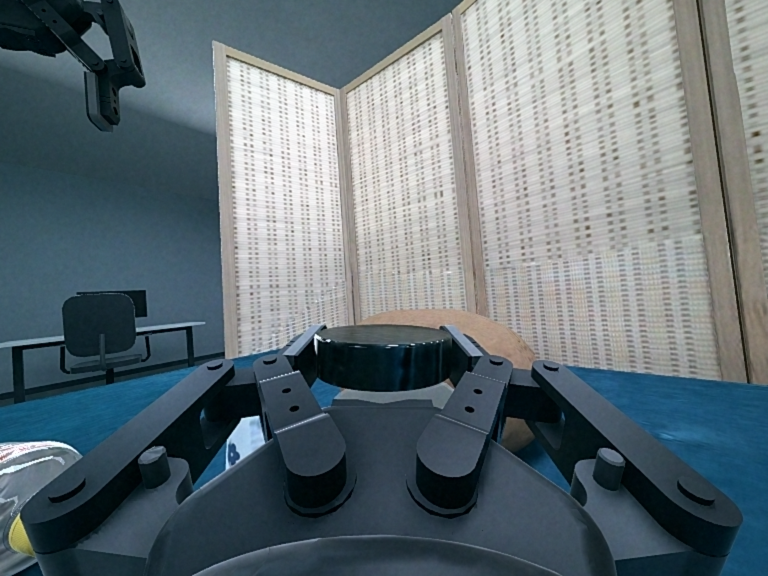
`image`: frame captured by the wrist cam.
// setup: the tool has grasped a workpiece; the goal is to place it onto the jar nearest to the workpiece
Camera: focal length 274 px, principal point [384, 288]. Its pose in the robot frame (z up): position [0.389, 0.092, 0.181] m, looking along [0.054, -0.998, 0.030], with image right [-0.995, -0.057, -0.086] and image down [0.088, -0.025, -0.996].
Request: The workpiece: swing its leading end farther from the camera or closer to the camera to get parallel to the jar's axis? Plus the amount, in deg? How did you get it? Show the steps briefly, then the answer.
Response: If it were straight, the workpiece would be seen about 76° from end-on
It's seen about 74° from end-on
Its back end leans 76 - 74 = 2° closer to the camera, so its leading end points farther from the camera
So: closer, 2 degrees
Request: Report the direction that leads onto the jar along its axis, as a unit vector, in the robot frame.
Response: [0.00, 0.00, -1.00]
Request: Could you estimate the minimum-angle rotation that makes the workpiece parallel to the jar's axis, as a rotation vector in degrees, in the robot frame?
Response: [1, 5, 0]
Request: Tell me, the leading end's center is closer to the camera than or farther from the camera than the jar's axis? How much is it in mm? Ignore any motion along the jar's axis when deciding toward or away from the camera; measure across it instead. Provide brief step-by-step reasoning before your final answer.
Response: Leading end at [382, 367], jar at [393, 393]
Gap along the axis ≈ 11.8 mm
Pushed straight on, it lands at [385, 392]
Its miss has a component of 2.2 px farther from the camera
Scale that way ≈ 0.74 px/mm
Offset = 2.2 / 0.74 = 3.0 mm
So: farther, 3.0 mm
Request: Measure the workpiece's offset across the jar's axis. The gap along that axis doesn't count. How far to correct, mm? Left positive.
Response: -3.8 mm
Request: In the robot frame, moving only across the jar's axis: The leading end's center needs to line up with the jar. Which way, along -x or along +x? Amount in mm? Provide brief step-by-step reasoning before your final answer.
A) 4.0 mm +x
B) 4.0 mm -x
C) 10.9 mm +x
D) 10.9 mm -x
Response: Move right ≈ 3.8 mm, along [-1.00, -0.07, 0.00]
Move farther from the camera ≈ -3.0 mm, along [0.07, -1.00, 0.00]
x: 3.8 × -1.0 + -3.0 × 0.07 = -4.0 mm
So: B
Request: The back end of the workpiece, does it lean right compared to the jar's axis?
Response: yes
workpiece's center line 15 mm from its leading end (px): [383, 336]
